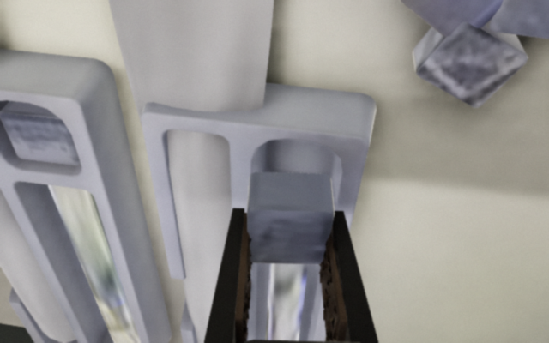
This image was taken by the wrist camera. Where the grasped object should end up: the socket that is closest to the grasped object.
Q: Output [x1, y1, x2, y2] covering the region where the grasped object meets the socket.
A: [170, 40, 450, 320]
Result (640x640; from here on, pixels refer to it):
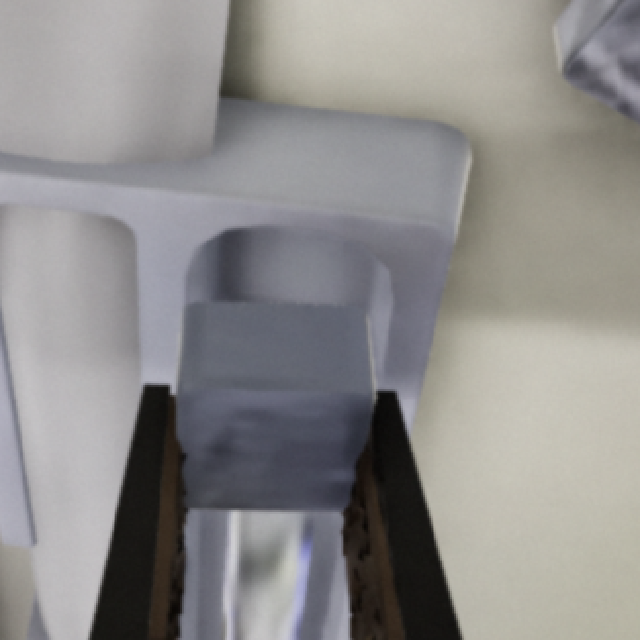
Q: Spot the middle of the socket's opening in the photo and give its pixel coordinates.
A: (286, 321)
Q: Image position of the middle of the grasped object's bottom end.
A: (269, 364)
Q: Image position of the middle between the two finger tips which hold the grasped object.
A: (266, 453)
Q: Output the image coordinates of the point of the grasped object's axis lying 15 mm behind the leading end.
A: (270, 444)
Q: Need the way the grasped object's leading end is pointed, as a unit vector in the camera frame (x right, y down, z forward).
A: [0.01, -0.74, 0.67]
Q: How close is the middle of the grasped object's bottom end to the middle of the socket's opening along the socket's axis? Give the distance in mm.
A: 27.6 mm
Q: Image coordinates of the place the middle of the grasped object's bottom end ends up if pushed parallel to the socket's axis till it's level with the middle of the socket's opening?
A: (287, 251)
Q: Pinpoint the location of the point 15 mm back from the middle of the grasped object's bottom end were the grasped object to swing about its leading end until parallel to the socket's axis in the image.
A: (257, 438)
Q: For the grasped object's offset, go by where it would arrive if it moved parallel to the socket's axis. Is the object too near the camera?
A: Yes
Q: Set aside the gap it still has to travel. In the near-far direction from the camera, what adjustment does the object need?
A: Move it farther from the camera.
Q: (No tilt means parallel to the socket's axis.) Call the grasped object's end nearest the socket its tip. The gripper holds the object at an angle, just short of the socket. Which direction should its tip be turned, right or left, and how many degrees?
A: Right, 8 degrees
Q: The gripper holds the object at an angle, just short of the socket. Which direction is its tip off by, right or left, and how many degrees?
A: Left, 8 degrees
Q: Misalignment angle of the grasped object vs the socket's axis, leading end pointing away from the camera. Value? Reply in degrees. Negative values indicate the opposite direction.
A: -5
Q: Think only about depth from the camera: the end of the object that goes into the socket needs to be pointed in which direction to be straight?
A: Away from the camera
